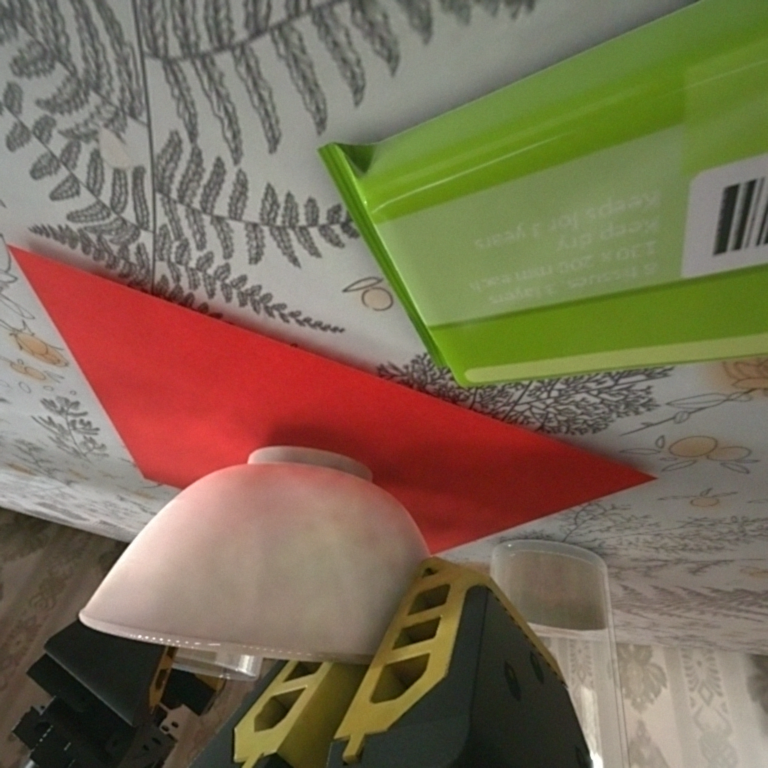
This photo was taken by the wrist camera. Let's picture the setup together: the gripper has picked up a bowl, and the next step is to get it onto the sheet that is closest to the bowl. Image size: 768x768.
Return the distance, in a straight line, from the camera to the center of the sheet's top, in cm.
20.1 cm
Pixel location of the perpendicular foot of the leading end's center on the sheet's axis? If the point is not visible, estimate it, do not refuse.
(312, 491)
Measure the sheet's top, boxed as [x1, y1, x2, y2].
[3, 240, 661, 559]
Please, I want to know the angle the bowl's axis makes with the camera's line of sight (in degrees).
75
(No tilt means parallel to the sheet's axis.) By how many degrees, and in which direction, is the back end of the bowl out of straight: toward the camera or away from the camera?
5°, away from the camera
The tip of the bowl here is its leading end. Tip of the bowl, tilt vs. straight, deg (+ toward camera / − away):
5°
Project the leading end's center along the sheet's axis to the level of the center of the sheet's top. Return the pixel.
(316, 453)
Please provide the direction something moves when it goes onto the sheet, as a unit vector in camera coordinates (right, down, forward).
[0.19, -0.81, 0.56]
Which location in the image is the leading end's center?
(312, 467)
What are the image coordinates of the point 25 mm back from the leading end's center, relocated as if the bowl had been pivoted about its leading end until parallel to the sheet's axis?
(292, 528)
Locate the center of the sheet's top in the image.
(316, 478)
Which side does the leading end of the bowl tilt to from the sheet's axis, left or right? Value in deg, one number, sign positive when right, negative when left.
-7
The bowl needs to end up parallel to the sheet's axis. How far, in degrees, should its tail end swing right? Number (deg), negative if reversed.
-7
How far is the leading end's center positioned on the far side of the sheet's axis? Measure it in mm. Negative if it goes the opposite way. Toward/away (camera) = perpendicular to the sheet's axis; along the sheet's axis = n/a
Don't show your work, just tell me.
-30.6
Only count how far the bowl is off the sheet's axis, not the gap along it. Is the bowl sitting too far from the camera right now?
No
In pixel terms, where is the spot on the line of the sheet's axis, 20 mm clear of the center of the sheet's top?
(303, 519)
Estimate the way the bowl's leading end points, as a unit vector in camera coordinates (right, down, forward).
[0.10, -0.88, 0.47]
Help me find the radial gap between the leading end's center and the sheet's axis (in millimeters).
30.8
